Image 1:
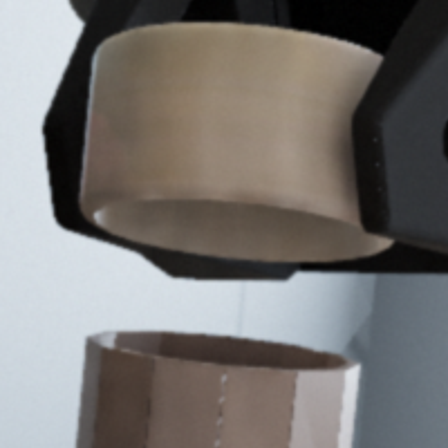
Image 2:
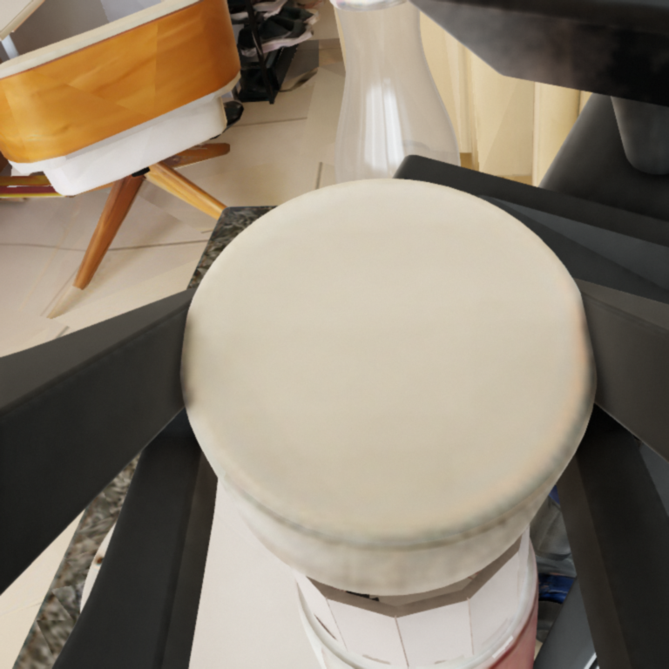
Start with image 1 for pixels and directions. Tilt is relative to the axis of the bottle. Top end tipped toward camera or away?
away
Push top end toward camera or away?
toward
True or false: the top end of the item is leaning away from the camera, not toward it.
True
